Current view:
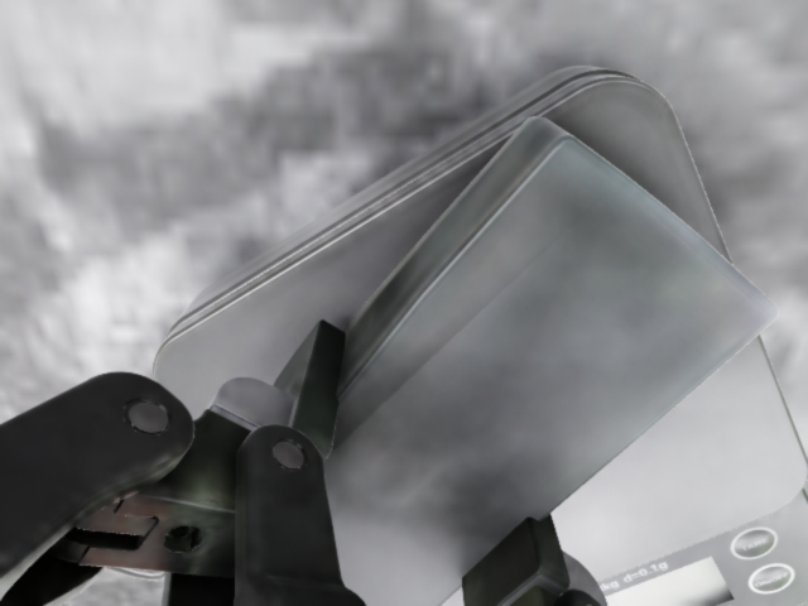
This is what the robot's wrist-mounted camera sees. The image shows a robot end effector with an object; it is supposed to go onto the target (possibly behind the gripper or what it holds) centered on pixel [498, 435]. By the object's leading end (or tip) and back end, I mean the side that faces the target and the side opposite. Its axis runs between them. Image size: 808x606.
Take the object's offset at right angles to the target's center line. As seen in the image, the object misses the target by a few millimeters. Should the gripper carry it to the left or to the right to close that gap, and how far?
To the right, 17.4 mm

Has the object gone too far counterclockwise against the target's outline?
Yes

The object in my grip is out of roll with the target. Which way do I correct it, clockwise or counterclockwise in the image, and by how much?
Clockwise, by 21°.

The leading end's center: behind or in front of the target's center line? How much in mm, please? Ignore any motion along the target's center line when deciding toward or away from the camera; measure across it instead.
In front, 17.5 mm

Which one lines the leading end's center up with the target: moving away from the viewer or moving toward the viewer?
Away
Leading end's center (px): (417, 390)
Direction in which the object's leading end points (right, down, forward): [-0.01, -0.43, 0.90]
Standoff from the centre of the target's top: 1.4 mm
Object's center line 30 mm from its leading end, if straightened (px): (422, 484)
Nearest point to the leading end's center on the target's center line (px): (499, 439)
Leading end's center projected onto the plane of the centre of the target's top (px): (417, 387)
